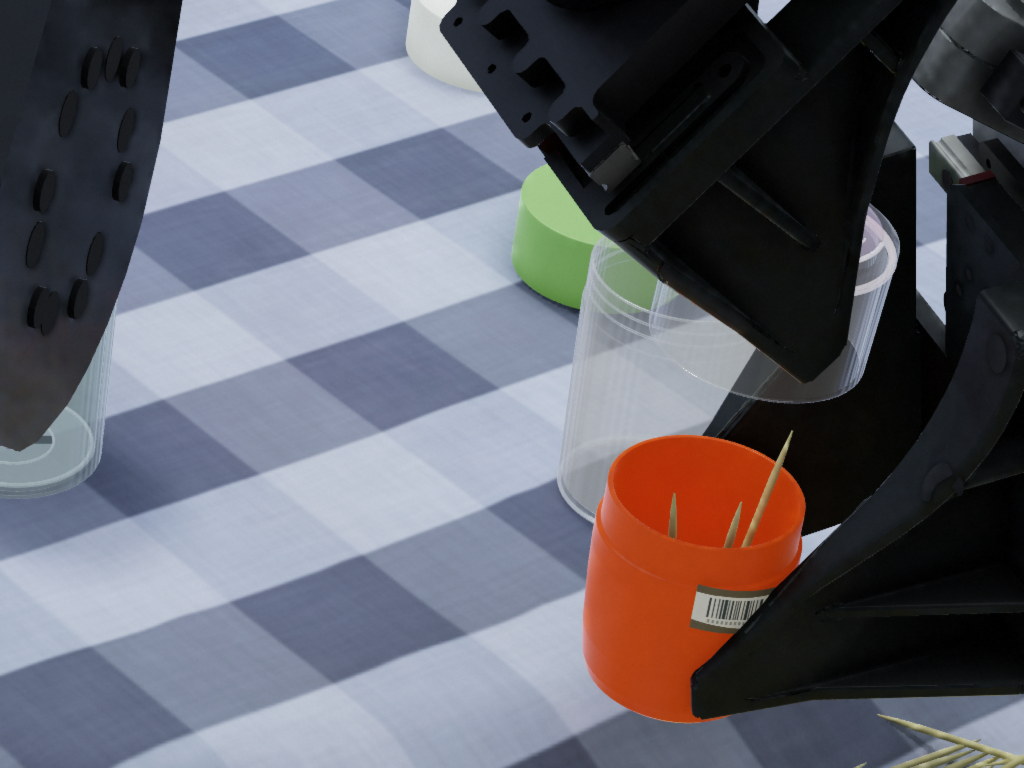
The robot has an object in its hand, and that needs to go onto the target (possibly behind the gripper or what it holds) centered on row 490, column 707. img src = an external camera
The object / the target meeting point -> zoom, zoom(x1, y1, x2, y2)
zoom(560, 210, 930, 580)
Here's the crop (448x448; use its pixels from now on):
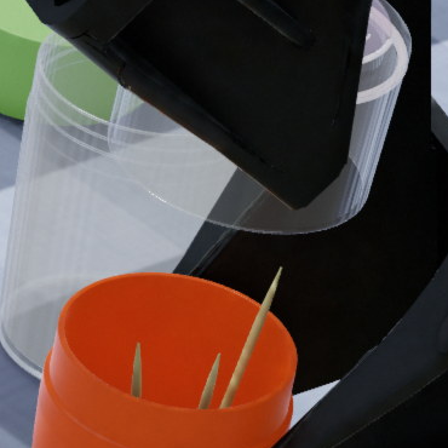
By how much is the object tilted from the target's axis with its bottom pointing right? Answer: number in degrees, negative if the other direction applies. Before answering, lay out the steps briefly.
Bottom at [237, 162]
10 mm back along its center line: [250, 115]
If it were straight, that would be at [246, 115]
The difference has a component of 3.2 px right
At about 5.62 px/mm, that's 3.2 / 5.62 = 0.6 mm
Its back end leans asin(0.6 / 10) = 3° that way, so its bottom points left
Final answer: -3
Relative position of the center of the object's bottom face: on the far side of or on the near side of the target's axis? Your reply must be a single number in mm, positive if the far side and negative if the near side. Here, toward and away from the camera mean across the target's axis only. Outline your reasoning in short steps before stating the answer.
Bottom at [237, 162], target at [178, 340]
Gap along the axis ≈ 38.1 mm
Pushed straight on, it lands at [202, 336]
Its miss has a component of 8.4 px to the far side
Scale that way ≈ 3.02 px/mm
Offset = 8.4 / 3.02 = 2.8 mm
Final answer: 2.8
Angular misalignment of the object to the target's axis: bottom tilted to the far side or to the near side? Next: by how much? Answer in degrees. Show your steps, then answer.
If it were straight, the object would be seen about 59° from end-on
It's seen about 61° from end-on
Its back end leans 61 - 59 = 2° to the far side, so its bottom points to the near side
Final answer: near side, 2°
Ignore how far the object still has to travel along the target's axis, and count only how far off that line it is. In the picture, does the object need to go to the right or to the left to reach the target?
It needs to go to the left.
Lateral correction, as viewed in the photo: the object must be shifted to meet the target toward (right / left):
Left
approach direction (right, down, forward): [-0.13, 0.83, 0.54]
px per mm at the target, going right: 5.5
